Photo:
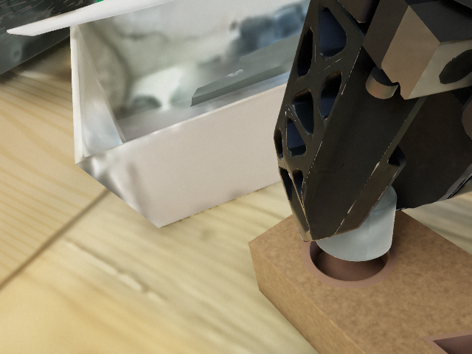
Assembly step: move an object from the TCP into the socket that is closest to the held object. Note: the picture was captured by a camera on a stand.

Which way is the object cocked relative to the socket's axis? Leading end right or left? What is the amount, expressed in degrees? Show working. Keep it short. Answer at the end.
Leading end at [352, 238]
10 mm back along its center line: [354, 209]
If it were straight, that would be at [351, 214]
The difference has a component of 2.5 px right
At about 3.68 px/mm, that's 2.5 / 3.68 = 0.7 mm
Its back end leans asin(0.7 / 10) = 4° that way, so its leading end points left
So: Left, 4 deg

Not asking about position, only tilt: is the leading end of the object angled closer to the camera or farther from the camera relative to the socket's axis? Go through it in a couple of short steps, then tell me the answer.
If it were straight, the object would be seen about 42° from end-on
It's seen about 54° from end-on
Its back end leans 54 - 42 = 12° farther from the camera, so its leading end points closer to the camera
So: Closer

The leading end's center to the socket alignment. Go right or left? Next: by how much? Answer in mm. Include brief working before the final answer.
Leading end at [352, 238], socket at [348, 249]
Gap along the axis ≈ 6.5 mm
Pushed straight in, it lands at [352, 253]
Its miss has a component of 4.1 px right
Scale that way ≈ 3.4 px/mm
Offset = 4.1 / 3.4 = 1.2 mm
So: Left, 1.2 mm
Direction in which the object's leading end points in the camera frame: [0.07, 0.87, 0.48]
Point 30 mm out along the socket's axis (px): [346, 174]
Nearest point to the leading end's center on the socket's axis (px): [348, 235]
